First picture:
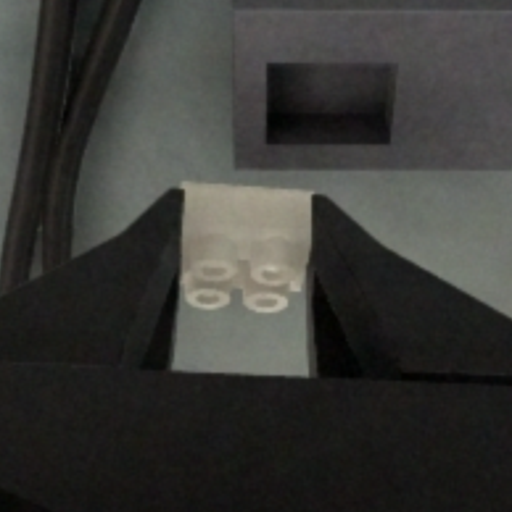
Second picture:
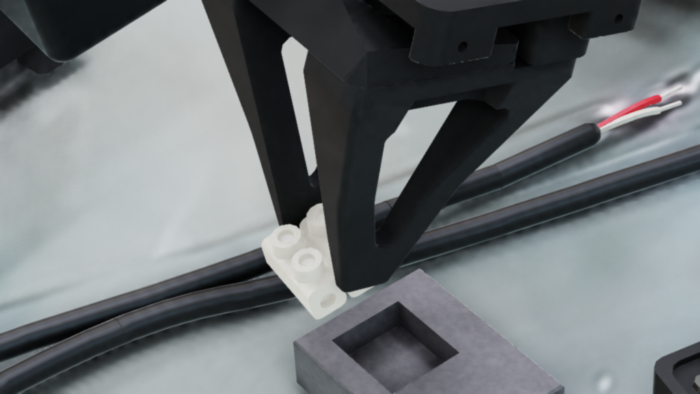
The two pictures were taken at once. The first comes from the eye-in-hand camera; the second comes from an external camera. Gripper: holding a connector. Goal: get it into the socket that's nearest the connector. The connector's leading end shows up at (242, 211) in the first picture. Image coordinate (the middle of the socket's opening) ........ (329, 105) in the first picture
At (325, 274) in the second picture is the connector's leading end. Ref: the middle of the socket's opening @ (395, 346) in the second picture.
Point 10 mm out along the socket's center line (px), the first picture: (333, 143)
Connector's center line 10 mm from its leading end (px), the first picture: (240, 262)
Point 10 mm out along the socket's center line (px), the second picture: (394, 318)
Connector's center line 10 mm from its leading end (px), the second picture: (317, 248)
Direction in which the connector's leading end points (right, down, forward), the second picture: [0.19, 0.66, 0.72]
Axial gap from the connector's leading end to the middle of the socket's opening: 19 mm
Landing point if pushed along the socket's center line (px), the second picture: (329, 326)
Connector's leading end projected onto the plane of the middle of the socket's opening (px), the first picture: (243, 135)

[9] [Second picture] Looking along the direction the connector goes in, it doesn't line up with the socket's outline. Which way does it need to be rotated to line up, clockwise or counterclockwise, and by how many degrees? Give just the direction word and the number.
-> counterclockwise 7

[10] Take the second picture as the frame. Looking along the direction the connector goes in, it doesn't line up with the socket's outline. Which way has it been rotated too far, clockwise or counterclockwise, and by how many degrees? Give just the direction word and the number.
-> clockwise 7

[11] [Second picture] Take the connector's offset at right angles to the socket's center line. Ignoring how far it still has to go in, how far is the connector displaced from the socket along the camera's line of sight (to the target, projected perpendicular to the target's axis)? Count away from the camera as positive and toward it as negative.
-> +9 mm

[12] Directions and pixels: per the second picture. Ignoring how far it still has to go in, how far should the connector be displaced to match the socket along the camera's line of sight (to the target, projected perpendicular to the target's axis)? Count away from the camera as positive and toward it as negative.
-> -9 mm

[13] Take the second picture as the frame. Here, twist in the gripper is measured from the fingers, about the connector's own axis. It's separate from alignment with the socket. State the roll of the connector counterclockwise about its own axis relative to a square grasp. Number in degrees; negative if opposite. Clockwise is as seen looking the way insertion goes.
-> -4

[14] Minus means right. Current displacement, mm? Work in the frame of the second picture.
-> 17 mm

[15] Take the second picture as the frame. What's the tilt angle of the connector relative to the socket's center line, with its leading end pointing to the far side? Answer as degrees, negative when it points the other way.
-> 6

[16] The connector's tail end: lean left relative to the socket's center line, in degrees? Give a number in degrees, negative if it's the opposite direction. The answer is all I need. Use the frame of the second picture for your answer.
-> 9
